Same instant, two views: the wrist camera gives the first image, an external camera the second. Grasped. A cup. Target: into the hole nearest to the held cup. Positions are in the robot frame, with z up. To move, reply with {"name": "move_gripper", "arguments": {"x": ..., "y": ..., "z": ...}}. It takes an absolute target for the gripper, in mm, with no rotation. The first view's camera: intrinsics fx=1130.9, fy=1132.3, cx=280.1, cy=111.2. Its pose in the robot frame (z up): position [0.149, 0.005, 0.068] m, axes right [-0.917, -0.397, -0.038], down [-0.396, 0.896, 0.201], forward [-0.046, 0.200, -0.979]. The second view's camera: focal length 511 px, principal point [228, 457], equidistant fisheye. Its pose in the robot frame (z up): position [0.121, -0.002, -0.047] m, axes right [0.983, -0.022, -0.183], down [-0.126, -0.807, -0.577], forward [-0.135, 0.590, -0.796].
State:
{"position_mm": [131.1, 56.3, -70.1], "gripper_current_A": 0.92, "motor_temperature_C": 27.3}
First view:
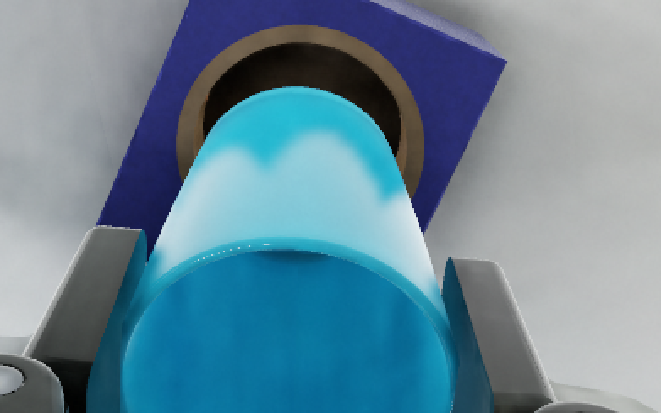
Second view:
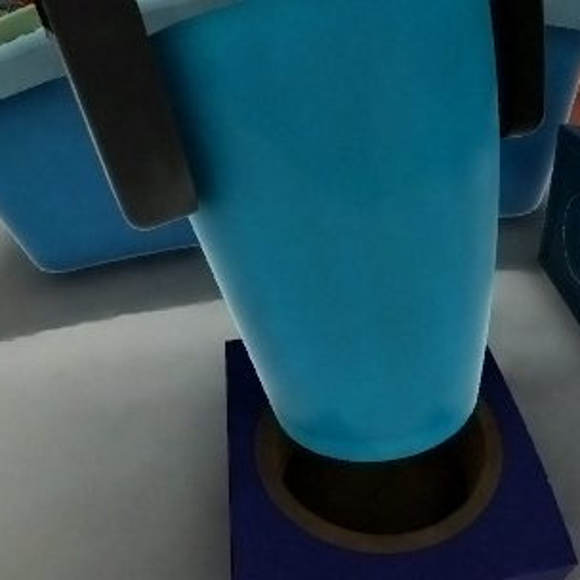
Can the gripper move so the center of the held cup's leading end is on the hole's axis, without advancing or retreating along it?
{"name": "move_gripper", "arguments": {"x": 131.7, "y": 54.1, "z": -70.1}}
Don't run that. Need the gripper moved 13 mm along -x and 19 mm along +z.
{"name": "move_gripper", "arguments": {"x": 118.1, "y": 56.3, "z": -51.1}}
